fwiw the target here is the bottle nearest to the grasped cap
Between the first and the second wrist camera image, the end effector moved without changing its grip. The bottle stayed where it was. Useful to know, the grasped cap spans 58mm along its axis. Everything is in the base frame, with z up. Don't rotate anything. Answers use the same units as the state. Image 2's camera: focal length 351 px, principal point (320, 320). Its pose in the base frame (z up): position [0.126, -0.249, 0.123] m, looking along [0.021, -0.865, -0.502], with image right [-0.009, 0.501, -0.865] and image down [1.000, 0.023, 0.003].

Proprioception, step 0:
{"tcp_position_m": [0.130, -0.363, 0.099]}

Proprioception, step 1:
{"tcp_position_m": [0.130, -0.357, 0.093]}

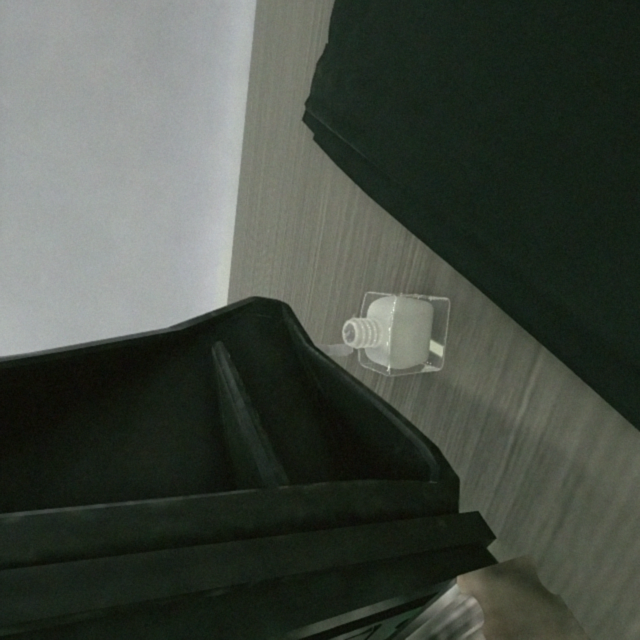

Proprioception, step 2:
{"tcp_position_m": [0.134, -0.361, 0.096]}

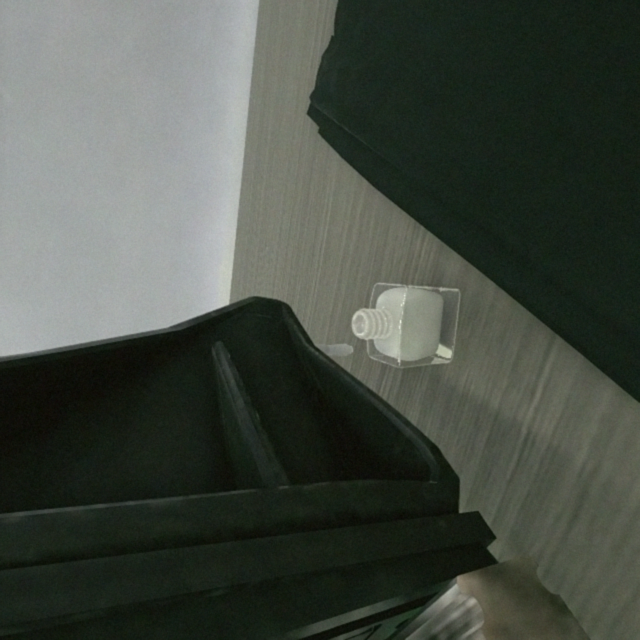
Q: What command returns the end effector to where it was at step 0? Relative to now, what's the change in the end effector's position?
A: [-0.004, -0.002, 0.003]
